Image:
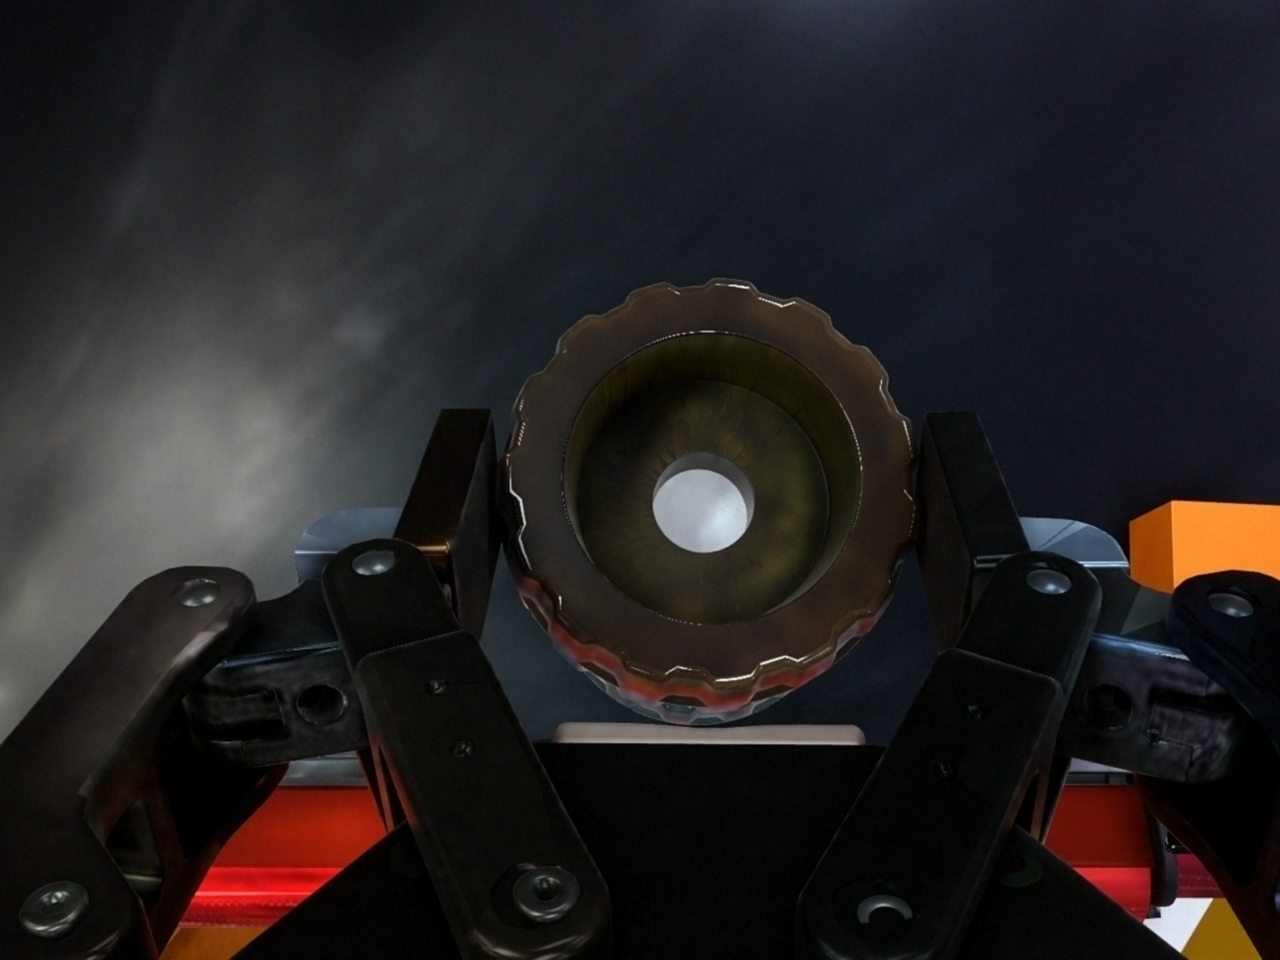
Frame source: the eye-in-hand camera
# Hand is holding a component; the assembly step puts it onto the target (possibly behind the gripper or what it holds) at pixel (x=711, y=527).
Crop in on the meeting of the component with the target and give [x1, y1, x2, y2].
[350, 240, 870, 760]
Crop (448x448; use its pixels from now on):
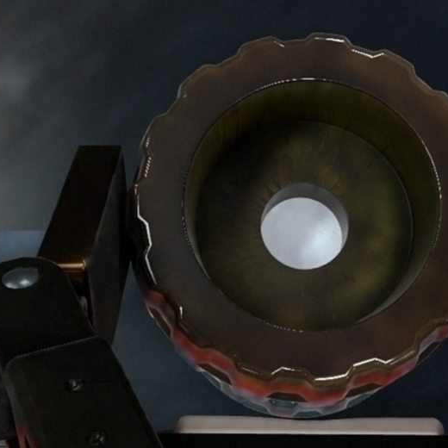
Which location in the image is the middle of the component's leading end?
(300, 238)
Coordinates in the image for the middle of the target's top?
(311, 248)
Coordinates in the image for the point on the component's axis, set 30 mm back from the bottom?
(311, 204)
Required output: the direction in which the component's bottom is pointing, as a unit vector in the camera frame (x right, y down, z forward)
[-0.01, 0.21, 0.98]
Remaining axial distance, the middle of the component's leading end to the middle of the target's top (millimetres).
Can't tell exactly when looking along the axis: roughly 0 to 10 mm. A side view would settle it.
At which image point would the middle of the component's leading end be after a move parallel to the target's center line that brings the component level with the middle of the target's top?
(298, 243)
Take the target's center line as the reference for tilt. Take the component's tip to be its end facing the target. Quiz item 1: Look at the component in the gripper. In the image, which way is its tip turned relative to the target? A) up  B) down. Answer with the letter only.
B
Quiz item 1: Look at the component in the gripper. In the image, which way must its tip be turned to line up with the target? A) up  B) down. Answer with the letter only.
A
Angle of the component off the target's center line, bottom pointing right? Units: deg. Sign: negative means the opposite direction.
0
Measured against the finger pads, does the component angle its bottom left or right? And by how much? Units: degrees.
Left, 3 degrees
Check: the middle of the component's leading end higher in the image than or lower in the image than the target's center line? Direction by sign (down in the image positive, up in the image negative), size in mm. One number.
-1
